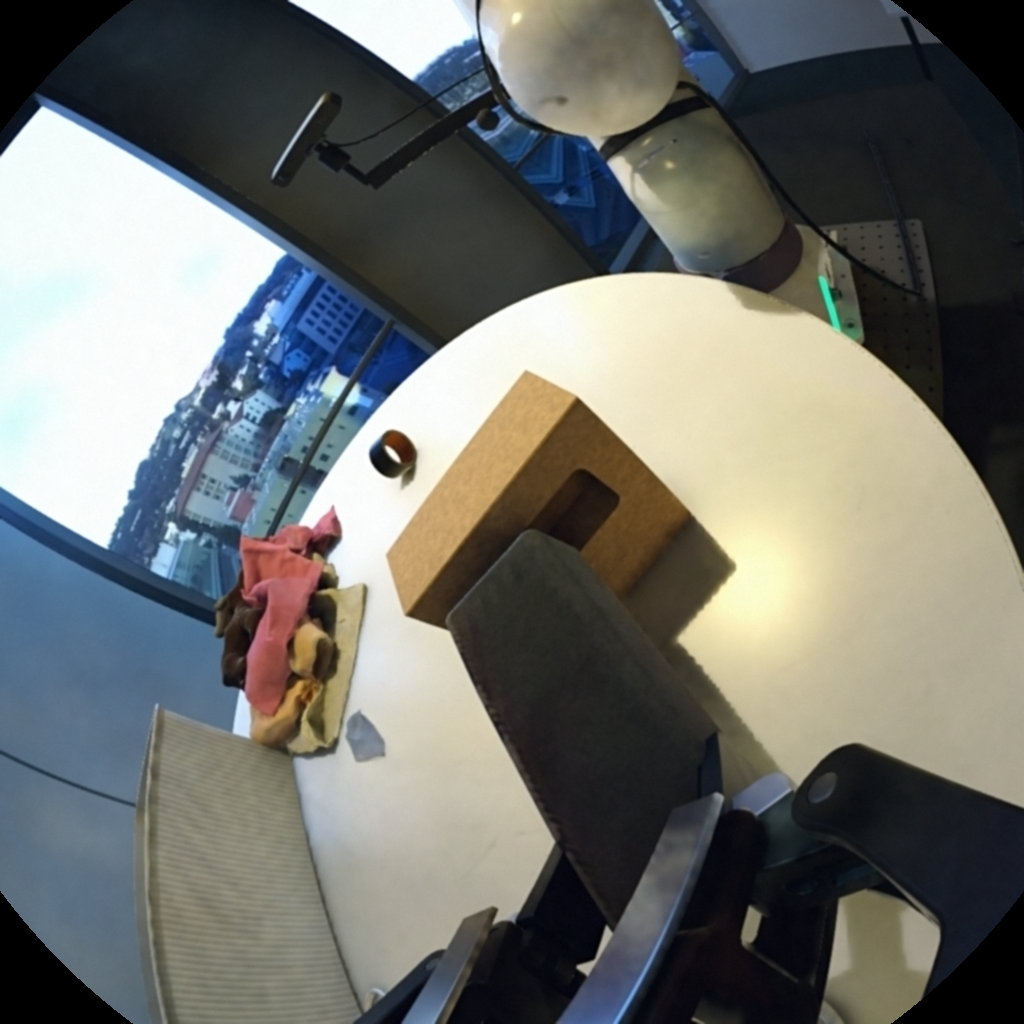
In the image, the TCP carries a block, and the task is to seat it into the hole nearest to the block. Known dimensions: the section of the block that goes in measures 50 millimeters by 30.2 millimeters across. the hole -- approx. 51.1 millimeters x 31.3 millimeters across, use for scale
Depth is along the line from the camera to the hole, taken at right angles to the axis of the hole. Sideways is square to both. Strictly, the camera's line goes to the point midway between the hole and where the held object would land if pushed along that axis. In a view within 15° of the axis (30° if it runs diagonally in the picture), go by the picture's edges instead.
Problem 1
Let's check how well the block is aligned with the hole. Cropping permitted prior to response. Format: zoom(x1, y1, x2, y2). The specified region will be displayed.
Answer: zoom(190, 260, 770, 840)
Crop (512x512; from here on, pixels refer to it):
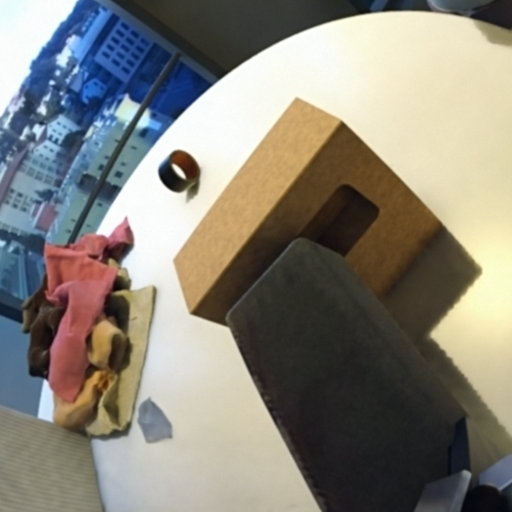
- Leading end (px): (280, 284)
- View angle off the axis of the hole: 45°
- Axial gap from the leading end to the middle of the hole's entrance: 10.2 mm
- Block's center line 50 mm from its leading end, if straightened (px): (339, 374)
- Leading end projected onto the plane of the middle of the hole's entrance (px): (271, 270)
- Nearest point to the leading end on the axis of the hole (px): (339, 252)
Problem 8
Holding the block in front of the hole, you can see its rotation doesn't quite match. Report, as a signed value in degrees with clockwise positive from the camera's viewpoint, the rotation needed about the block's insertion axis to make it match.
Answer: +2 degrees
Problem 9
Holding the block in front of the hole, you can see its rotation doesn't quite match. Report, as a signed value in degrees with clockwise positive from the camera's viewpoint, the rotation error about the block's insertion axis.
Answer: -2 degrees
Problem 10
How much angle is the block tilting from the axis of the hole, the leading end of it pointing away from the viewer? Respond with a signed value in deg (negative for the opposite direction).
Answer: -7
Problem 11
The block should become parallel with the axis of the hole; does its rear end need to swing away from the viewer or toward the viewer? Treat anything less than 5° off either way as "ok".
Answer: Toward
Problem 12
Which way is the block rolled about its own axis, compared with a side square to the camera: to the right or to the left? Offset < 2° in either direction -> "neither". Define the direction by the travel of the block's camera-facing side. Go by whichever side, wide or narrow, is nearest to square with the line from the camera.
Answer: Left
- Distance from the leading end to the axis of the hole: 28.5 mm
